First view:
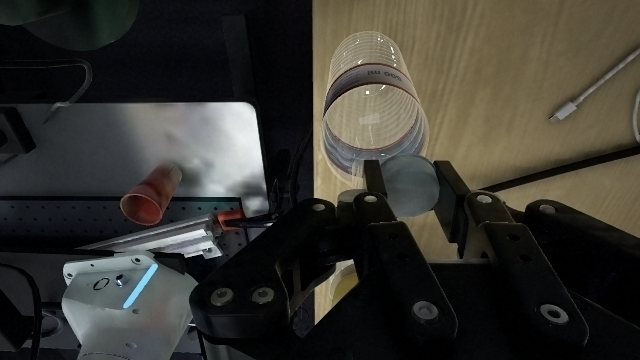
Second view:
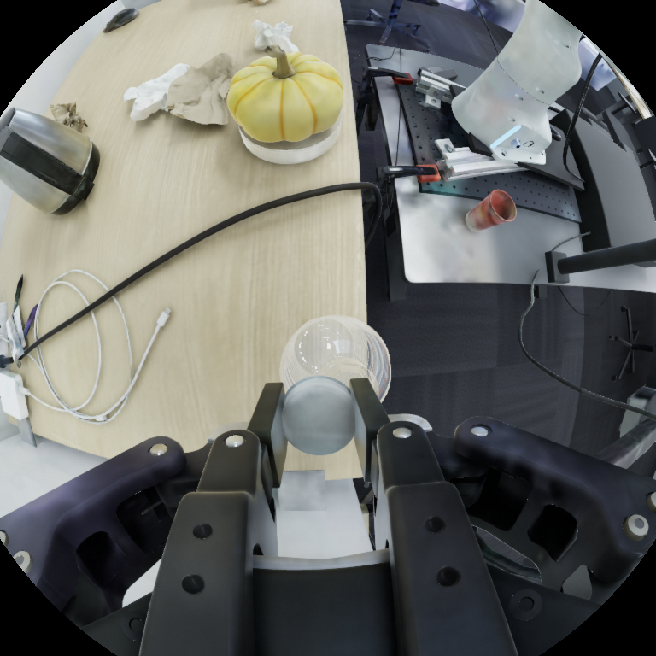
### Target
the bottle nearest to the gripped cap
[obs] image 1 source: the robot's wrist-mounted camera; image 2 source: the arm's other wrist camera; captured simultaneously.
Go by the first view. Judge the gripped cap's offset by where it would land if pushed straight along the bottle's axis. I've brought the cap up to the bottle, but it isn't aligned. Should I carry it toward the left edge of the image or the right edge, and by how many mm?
The left edge, 12.8 mm

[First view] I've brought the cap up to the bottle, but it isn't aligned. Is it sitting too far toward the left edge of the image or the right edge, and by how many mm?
The right edge, 12.8 mm

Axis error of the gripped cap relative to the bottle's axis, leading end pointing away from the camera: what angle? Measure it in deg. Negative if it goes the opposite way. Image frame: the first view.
1

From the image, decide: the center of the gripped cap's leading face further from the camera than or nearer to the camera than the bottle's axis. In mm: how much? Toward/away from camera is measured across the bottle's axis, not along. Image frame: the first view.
nearer, 2.7 mm

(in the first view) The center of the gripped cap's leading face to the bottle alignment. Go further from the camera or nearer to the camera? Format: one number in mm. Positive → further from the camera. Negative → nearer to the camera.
2.7
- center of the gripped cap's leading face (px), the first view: [405, 179]
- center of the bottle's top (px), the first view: [378, 185]
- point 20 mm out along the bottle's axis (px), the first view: [380, 212]
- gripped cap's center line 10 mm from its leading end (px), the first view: [408, 192]
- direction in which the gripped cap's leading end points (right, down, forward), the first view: [0.05, -0.56, 0.83]
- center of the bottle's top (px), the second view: [348, 394]
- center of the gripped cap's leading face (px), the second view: [319, 411]
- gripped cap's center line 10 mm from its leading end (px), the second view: [319, 421]
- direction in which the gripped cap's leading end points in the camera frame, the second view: [-0.05, -0.05, 1.00]
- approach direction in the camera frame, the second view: [-0.07, -0.03, 1.00]
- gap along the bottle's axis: 2.5 mm
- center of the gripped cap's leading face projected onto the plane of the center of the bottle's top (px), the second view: [318, 409]
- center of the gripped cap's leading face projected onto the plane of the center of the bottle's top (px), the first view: [404, 176]
